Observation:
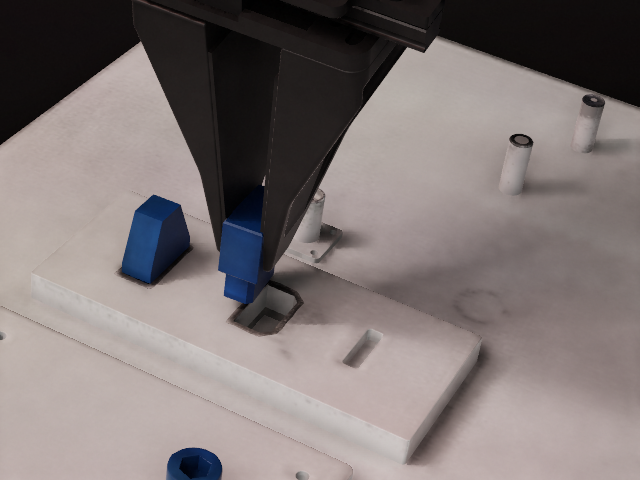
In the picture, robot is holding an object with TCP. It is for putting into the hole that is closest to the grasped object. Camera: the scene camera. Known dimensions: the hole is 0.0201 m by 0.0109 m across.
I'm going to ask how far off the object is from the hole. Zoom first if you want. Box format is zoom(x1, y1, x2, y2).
zoom(130, 130, 360, 360)
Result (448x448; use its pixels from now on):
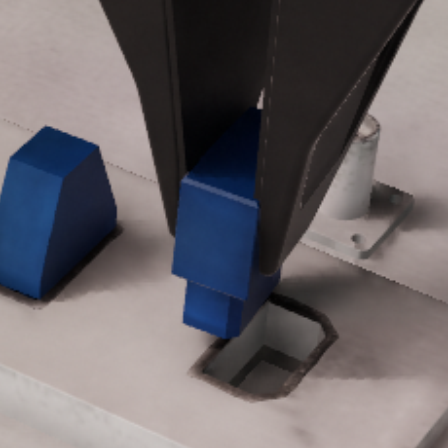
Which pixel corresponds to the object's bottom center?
(233, 299)
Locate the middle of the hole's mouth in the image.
(268, 348)
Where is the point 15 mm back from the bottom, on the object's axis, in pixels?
(243, 215)
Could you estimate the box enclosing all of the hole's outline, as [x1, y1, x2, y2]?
[204, 299, 324, 394]
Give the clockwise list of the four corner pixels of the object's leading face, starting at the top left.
(232, 256), (284, 275), (234, 342), (181, 323)
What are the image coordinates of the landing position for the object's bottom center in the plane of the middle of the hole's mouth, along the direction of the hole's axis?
(230, 320)
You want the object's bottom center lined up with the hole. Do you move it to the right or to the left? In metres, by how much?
0.0059 m right
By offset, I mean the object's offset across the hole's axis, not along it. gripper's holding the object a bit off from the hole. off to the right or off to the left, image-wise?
to the left
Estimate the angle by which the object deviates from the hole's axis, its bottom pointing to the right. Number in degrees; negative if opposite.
0
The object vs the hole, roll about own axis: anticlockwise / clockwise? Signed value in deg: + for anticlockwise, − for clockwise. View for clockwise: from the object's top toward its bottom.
5
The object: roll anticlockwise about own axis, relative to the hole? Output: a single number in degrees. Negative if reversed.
5
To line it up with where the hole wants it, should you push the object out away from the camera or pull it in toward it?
Pull in
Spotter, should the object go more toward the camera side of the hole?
Yes
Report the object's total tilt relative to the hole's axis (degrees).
1
